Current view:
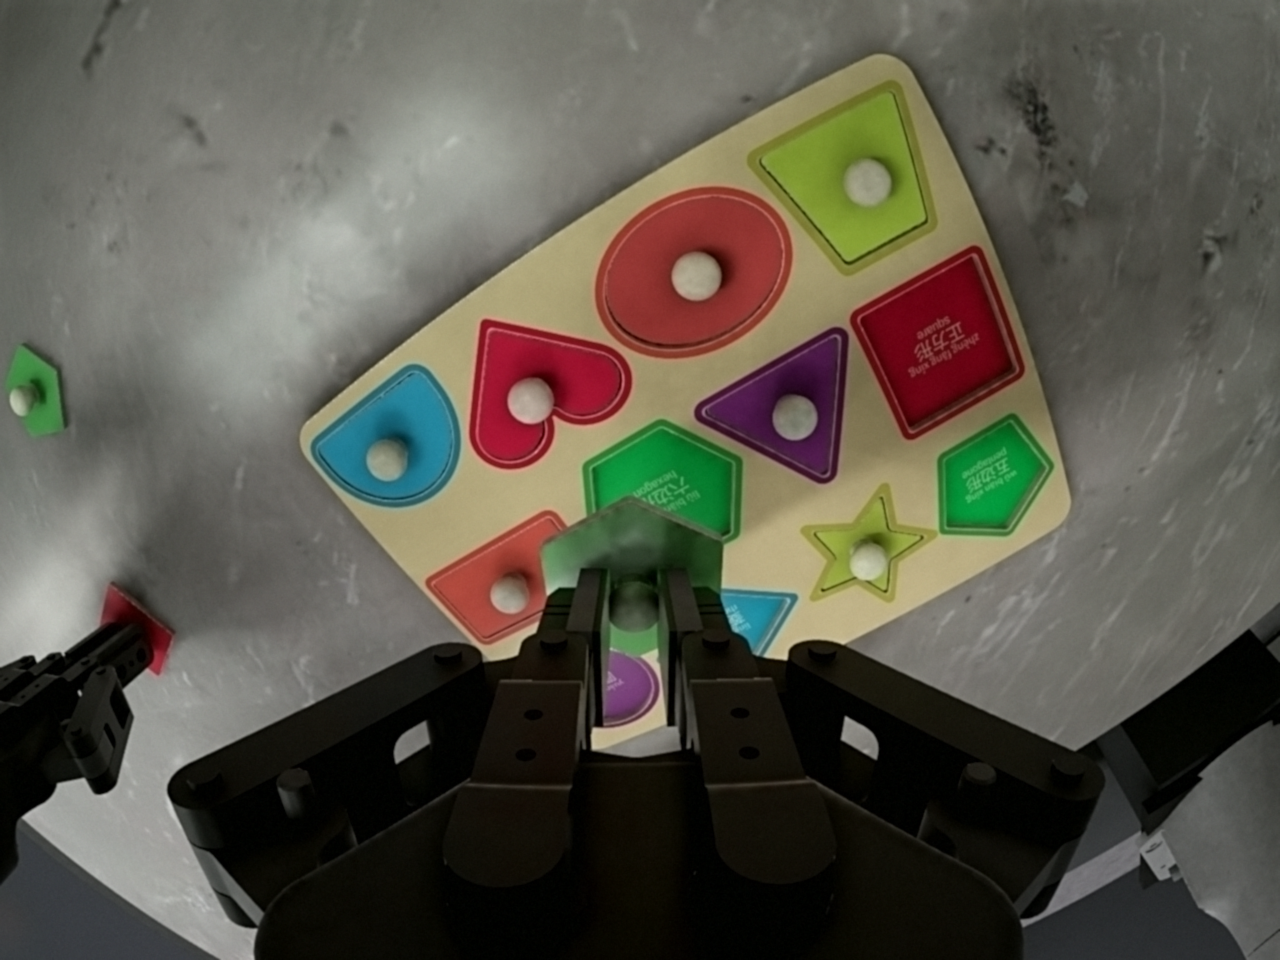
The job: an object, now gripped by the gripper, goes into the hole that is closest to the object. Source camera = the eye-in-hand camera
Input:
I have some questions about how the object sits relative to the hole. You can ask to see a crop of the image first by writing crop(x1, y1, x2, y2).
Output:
crop(420, 310, 860, 750)
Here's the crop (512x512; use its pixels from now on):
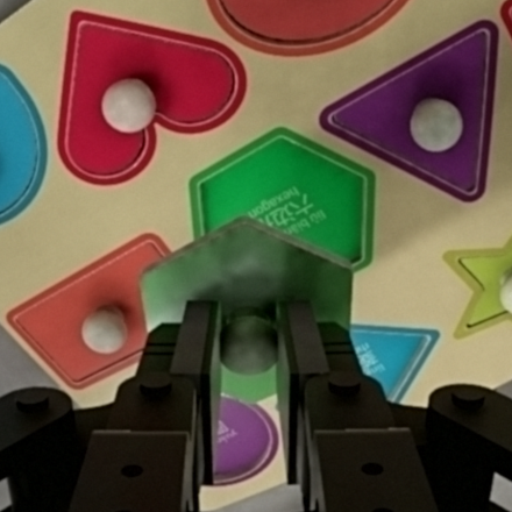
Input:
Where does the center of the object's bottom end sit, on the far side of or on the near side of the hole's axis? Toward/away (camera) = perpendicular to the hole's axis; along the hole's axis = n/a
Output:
near side
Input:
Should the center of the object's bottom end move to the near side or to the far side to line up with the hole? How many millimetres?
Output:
6.1 mm to the far side
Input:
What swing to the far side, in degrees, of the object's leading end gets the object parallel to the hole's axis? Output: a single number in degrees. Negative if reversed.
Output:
3
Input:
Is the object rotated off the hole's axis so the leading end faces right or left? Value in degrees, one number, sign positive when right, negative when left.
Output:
-1
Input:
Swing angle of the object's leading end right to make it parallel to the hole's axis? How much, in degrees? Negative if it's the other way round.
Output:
1
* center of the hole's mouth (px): (283, 222)
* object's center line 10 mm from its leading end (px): (248, 343)
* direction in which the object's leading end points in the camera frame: [-0.02, -0.51, 0.86]
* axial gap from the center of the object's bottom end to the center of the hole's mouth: 50.3 mm
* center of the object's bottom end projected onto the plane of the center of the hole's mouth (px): (250, 203)
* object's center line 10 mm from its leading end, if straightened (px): (247, 341)
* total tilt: 3°
